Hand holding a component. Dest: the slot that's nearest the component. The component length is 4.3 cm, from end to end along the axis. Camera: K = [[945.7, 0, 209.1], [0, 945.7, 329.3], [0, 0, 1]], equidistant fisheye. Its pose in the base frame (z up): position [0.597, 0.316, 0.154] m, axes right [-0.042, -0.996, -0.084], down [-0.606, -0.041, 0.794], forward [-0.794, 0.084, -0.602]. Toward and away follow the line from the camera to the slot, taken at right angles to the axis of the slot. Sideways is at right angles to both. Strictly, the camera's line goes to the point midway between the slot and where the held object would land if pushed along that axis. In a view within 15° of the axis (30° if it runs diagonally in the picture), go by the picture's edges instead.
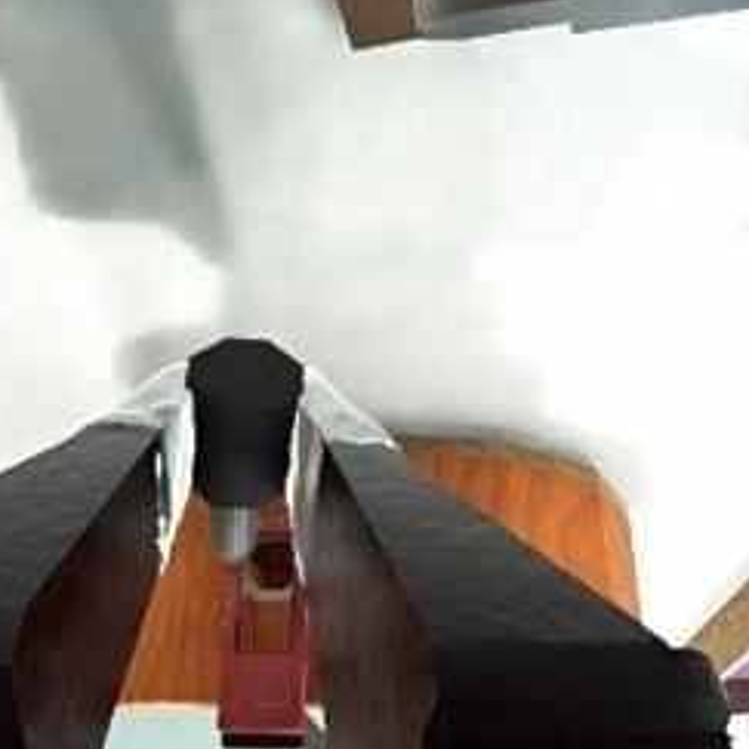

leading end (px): [231, 552]
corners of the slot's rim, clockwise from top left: [245, 537], [295, 534], [290, 651], [237, 651]
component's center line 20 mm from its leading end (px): [237, 477]
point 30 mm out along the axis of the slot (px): [231, 526]
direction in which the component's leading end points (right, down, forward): [-0.03, 0.76, 0.64]
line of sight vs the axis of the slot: 25 degrees
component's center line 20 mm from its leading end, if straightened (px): [201, 499]
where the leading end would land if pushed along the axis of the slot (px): [258, 600]
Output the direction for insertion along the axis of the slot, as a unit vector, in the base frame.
[-0.98, -0.21, 0.00]
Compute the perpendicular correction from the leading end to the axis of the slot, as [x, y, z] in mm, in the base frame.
[0.3, -1.6, -1.6]
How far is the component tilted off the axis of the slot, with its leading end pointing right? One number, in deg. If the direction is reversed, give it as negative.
-19
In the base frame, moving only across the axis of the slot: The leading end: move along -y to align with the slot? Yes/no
yes
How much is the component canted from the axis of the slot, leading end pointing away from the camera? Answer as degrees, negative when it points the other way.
-3
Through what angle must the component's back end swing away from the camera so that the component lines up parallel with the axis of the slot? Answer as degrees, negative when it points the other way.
-3
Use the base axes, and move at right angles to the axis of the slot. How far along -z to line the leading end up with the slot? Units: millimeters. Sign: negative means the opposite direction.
+2
